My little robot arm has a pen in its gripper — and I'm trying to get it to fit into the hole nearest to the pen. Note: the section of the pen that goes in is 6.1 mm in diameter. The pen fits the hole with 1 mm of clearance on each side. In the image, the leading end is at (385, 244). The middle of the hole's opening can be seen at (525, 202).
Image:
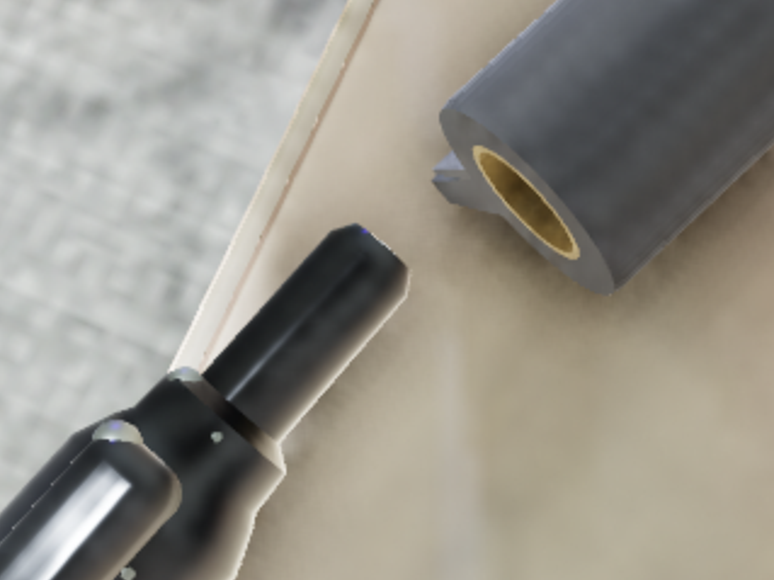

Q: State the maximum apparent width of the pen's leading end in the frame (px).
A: 101

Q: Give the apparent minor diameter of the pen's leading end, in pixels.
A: 6

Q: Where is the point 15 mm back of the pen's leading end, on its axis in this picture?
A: (217, 435)

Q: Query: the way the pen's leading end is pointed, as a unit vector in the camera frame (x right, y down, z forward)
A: [0.66, -0.75, 0.05]

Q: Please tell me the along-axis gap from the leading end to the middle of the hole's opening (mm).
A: 8.4

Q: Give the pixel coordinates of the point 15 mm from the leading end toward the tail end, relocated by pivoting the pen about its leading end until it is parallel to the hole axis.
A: (199, 416)

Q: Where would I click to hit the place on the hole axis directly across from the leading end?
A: (425, 296)

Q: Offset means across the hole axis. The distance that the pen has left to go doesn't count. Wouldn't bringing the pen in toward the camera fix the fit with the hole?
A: No

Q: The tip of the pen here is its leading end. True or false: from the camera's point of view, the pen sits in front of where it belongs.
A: True

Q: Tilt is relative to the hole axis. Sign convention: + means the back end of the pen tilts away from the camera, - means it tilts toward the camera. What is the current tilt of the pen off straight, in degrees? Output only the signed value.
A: +6

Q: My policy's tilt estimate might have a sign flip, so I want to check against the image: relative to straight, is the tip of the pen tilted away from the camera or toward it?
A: The tip is tilted toward the camera.
